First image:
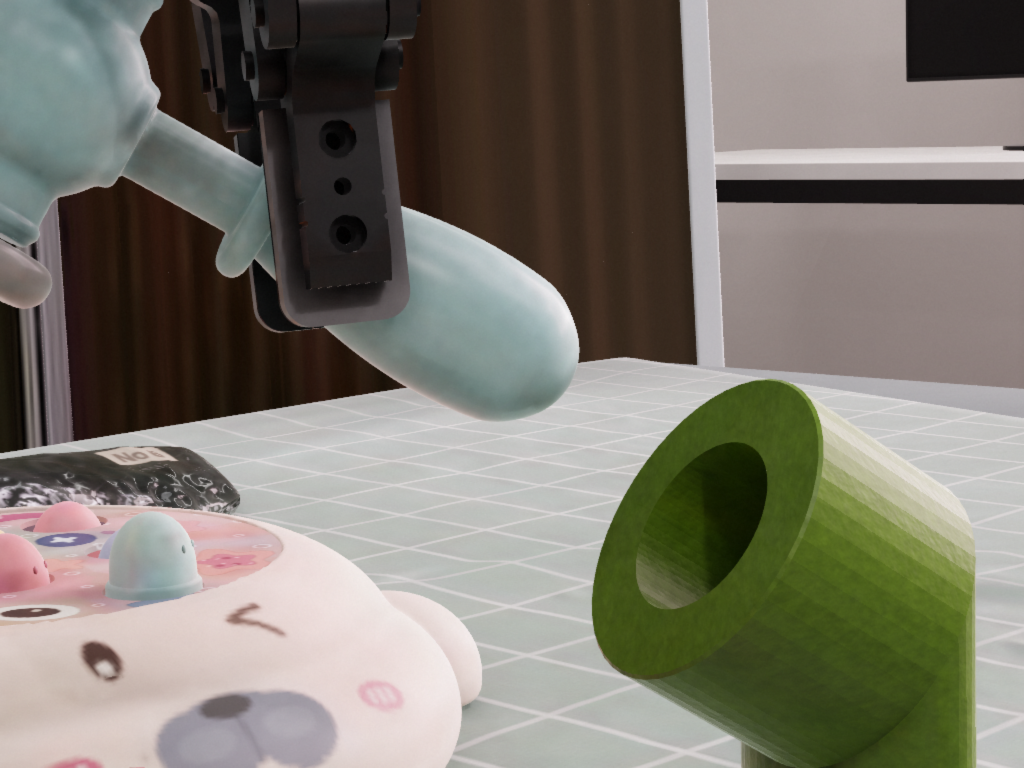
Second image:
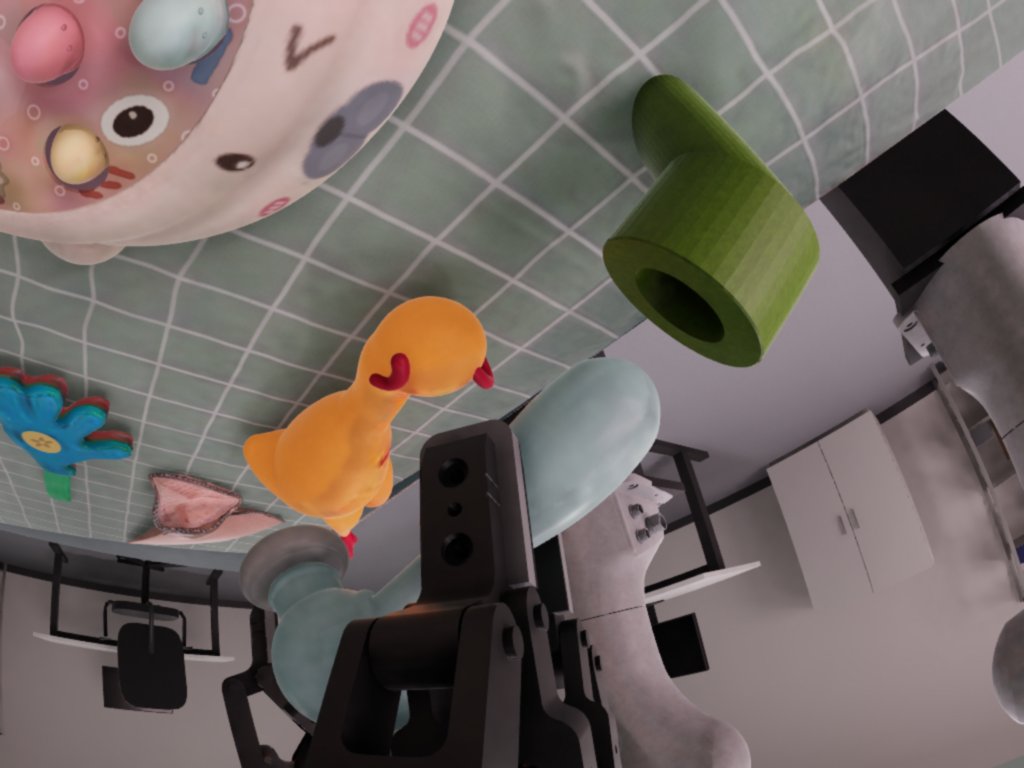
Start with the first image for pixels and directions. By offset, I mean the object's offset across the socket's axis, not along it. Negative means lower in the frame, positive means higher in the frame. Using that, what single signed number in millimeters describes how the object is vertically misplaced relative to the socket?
+9 mm
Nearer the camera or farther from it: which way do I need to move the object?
Nearer the camera.
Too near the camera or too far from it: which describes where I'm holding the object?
Too far from it.
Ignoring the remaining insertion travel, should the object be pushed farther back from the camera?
No.
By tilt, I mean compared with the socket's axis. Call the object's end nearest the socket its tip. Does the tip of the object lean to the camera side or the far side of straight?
It leans to the camera side, by 12°.
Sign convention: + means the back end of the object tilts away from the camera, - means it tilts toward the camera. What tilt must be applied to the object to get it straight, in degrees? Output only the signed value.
-12
